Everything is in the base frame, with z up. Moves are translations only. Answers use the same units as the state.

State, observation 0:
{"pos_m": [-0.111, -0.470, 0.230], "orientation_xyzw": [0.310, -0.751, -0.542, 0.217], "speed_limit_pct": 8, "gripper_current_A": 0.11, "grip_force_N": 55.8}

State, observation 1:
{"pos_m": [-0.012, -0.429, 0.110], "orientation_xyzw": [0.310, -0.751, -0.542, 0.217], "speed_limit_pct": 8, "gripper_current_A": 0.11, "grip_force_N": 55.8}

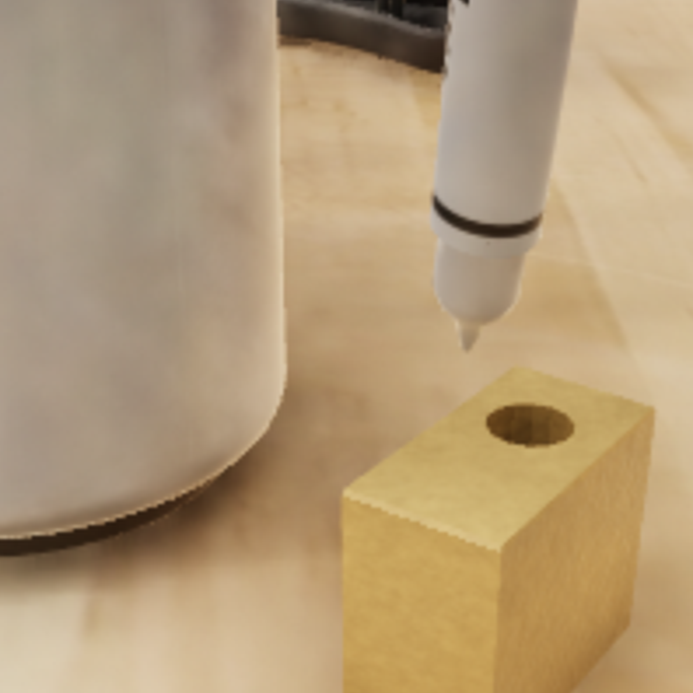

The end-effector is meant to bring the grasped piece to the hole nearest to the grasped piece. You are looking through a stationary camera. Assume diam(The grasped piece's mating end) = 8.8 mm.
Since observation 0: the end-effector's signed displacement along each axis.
[0.099, 0.041, -0.120]

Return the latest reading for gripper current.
0.11 A

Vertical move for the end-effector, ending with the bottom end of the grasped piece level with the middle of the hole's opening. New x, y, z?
[-0.012, -0.429, 0.102]
